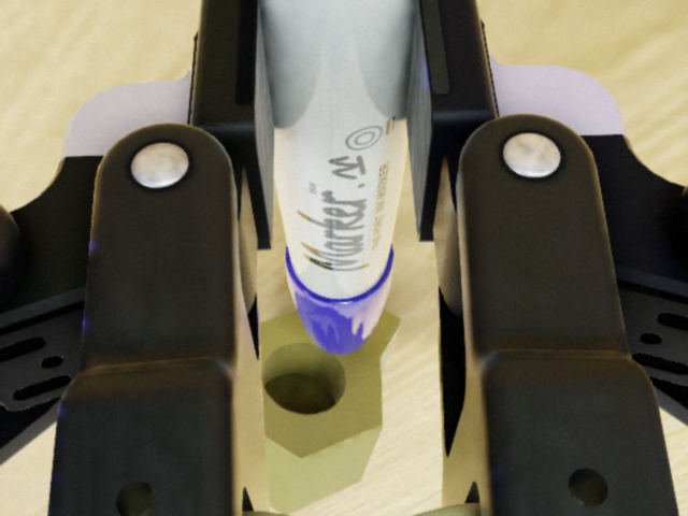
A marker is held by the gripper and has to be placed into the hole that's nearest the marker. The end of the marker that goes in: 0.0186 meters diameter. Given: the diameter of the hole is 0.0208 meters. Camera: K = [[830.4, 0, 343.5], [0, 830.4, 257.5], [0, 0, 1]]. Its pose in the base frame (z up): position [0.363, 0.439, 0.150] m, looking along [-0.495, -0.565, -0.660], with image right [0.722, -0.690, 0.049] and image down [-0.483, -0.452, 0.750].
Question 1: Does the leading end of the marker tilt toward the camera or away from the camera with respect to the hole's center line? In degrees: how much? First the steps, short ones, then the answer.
If it were straight, the marker would be seen about 38° from end-on
It's seen about 18° from end-on
Its back end leans 38 - 18 = 20° toward the camera, so its leading end points away from the camera
=> away, 20°

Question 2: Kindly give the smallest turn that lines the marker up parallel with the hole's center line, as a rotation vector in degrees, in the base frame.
[-11, 15, -11]

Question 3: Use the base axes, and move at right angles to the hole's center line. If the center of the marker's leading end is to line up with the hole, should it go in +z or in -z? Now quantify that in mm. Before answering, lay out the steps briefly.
Move right ≈ -5.0 mm, along [0.57, -0.78, 0.25]
Move away from the camera ≈ -9.5 mm, along [0.15, -0.20, -0.97]
z: -5.0 × 0.25 + -9.5 × -0.97 = 8.0 mm
=> +z, 8.0 mm

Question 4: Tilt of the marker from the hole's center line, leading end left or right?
right

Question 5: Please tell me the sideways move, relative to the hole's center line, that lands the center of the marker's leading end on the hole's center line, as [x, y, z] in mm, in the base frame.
[-4.3, 5.8, 8.0]

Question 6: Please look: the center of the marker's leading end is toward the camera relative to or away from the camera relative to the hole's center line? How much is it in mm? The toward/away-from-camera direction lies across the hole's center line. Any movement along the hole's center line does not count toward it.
away, 9.5 mm

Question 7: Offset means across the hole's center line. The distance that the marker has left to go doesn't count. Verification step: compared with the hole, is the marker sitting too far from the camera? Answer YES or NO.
YES
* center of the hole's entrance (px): (304, 377)
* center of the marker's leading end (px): (339, 325)
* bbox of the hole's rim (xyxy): [262, 342, 346, 414]
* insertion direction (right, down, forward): [-0.17, 0.66, 0.73]
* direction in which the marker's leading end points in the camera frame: [0.00, 0.39, 0.92]
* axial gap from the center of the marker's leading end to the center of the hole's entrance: 11.3 mm
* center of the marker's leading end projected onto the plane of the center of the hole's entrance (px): (332, 352)
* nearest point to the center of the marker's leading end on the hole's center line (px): (311, 350)
